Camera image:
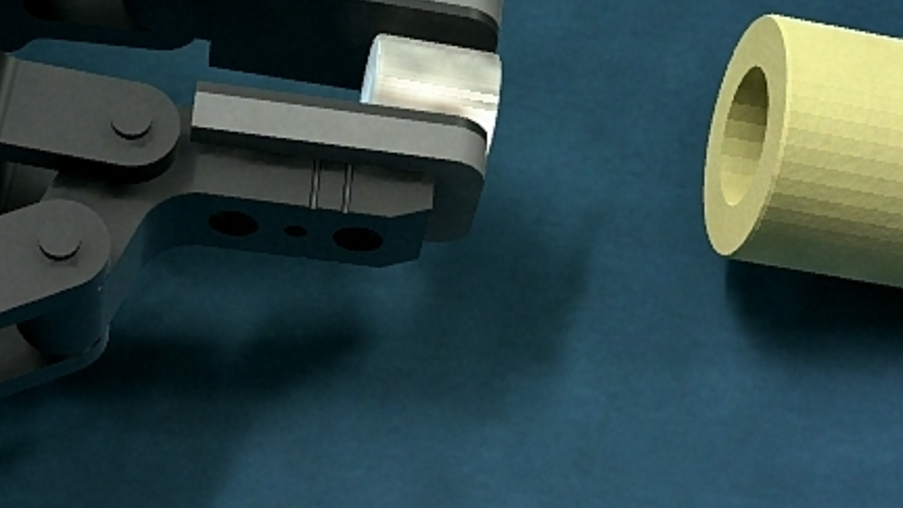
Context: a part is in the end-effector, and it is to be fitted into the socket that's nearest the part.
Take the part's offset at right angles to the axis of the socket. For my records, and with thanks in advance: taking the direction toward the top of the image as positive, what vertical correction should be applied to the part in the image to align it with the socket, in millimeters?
+3.1 mm
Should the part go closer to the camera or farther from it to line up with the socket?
Closer
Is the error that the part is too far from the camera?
Yes
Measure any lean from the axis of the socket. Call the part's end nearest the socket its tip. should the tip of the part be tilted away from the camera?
yes
